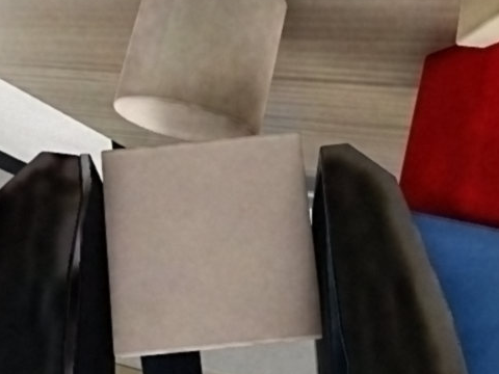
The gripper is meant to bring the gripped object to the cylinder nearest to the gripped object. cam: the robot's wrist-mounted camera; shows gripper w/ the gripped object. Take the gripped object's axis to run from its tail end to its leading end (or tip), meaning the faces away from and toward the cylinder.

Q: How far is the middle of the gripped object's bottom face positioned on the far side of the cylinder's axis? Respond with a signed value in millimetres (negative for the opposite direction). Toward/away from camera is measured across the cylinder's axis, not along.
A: -16.3
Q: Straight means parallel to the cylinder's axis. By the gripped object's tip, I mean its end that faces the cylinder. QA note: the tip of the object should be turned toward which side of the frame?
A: Right
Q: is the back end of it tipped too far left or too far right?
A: right
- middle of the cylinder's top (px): x=185, y=124
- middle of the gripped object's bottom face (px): x=209, y=180
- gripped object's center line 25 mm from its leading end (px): x=222, y=322
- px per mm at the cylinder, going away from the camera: 1.2
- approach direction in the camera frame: [0.23, -0.95, 0.23]
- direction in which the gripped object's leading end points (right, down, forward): [-0.09, -0.97, 0.22]
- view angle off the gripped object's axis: 79.1°
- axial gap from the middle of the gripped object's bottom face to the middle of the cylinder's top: 13.2 mm
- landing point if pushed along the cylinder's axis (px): x=226, y=112
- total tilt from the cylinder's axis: 18.5°
